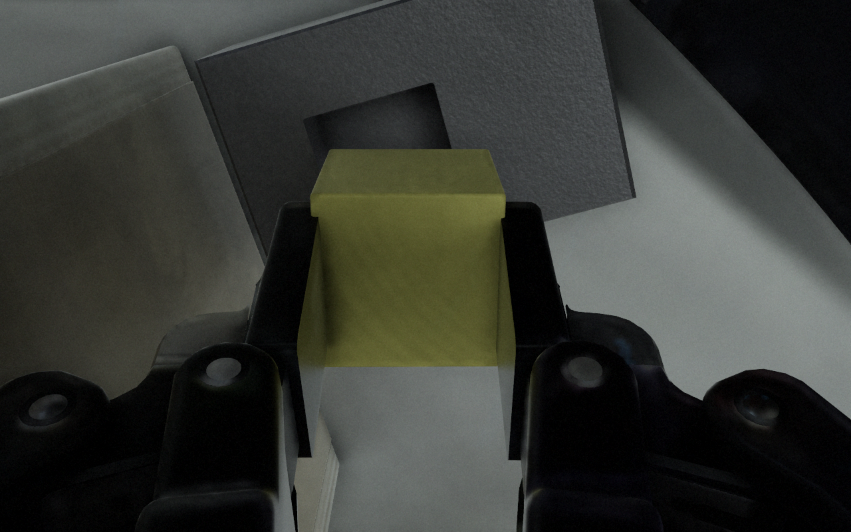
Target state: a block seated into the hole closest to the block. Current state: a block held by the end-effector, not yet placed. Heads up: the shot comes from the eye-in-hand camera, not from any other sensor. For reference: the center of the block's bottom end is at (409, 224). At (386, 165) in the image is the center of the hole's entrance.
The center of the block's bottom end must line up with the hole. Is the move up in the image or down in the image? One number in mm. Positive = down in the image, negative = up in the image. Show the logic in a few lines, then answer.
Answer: Leading end at (409, 224), hole at (386, 165)
Gap along the axis ≈ 38.2 mm
Pushed straight in, it lands at (413, 176)
Its miss has a component of 10.5 px down in the image
Scale that way ≈ 4.14 px/mm
Offset = 10.5 / 4.14 = 2.5 mm
=> -2.5
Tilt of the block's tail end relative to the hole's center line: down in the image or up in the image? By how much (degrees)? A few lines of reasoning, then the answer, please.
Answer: Leading end at (409, 224)
20 mm back along its center line: (408, 262)
If it were straight, that would be at (407, 259)
The difference has a component of 2.6 px down in the image
At about 5.53 px/mm, that's 2.6 / 5.53 = 0.5 mm
Its tail end leans asin(0.5 / 20) = 1° that way, so its leading end points up in the image
=> Down, 1°
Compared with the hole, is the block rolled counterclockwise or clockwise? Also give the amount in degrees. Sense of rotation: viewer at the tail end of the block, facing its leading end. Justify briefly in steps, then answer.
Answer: Across its leading end, its midline runs from (332, 224) to (487, 224)
Matched to the hole, that would run from (336, 244) to (485, 204)
So it's rolled about 16° clockwise
=> Clockwise, 16°
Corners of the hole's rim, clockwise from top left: (302, 119), (433, 81), (468, 210), (343, 243)
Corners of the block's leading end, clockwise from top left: (329, 148), (489, 148), (485, 295), (335, 295)
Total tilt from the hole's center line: 2°
